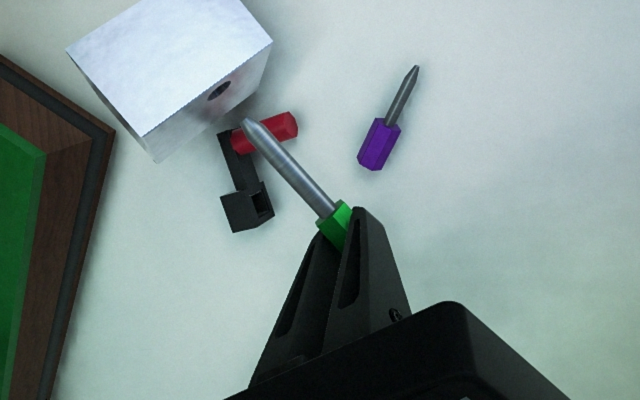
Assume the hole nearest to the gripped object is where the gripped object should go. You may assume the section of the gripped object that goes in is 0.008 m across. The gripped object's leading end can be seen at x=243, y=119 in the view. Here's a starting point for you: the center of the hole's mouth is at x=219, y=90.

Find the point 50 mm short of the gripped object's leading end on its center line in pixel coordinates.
x=334, y=217
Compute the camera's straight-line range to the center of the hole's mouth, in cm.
17.1 cm
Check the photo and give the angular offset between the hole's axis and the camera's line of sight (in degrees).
77 degrees
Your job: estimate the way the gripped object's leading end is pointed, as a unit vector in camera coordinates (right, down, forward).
[-0.66, -0.73, -0.18]
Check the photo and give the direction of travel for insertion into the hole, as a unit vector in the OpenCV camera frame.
[-0.64, -0.76, -0.09]
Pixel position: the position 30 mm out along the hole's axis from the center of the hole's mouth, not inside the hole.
x=272, y=154
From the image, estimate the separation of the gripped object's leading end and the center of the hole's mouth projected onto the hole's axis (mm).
13.5 mm
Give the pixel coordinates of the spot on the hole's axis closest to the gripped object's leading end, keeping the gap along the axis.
x=243, y=119
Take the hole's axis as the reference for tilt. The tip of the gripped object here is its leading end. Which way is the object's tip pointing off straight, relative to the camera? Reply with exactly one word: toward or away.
toward
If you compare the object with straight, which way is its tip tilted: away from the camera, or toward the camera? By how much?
Toward the camera, 6 degrees
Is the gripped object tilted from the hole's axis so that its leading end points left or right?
left
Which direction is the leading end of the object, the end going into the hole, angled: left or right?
left
